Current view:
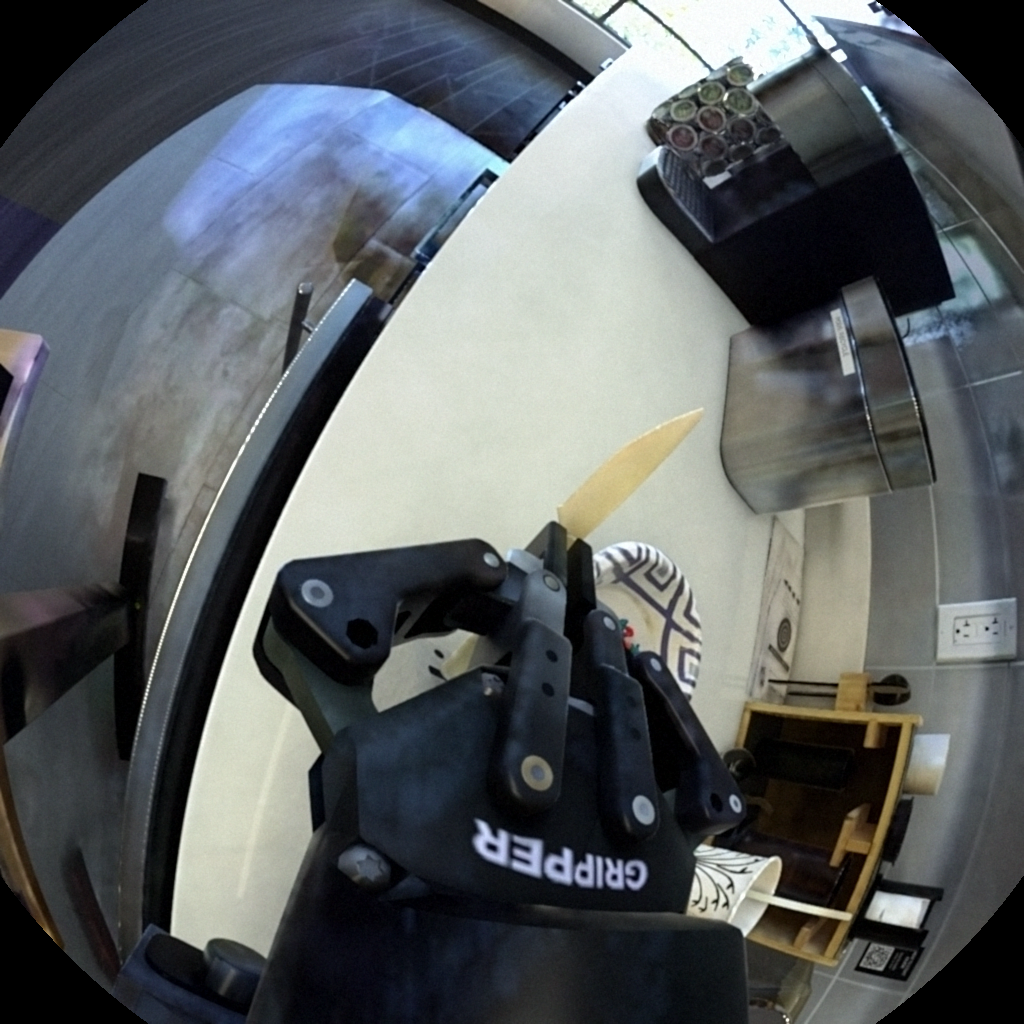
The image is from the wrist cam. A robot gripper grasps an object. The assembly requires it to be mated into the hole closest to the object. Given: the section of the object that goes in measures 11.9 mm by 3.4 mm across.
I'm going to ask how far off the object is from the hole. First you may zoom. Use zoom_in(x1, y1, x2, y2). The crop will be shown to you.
zoom_in(400, 610, 500, 710)
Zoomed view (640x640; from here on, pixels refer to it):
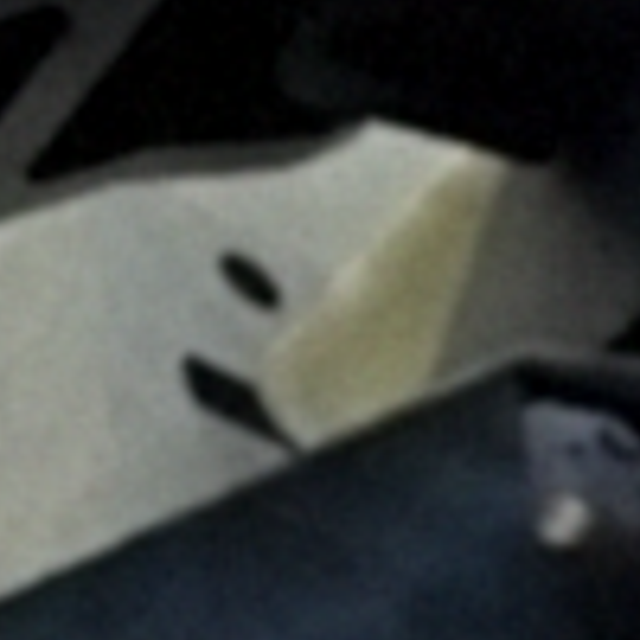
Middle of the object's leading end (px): (309, 444)
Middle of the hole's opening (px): (267, 415)
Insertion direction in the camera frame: [-0.64, 0.75, 0.14]
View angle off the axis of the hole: 59°
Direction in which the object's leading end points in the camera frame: [-0.61, 0.76, 0.22]
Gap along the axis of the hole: 3 mm
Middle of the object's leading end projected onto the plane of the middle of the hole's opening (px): (285, 468)
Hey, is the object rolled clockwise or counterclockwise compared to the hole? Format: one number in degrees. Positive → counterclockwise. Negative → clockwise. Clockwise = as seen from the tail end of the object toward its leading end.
-19
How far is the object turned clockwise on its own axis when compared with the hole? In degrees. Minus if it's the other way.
19
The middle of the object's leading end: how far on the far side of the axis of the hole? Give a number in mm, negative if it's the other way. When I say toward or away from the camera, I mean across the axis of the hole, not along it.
-4
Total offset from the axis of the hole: 5 mm
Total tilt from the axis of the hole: 5°
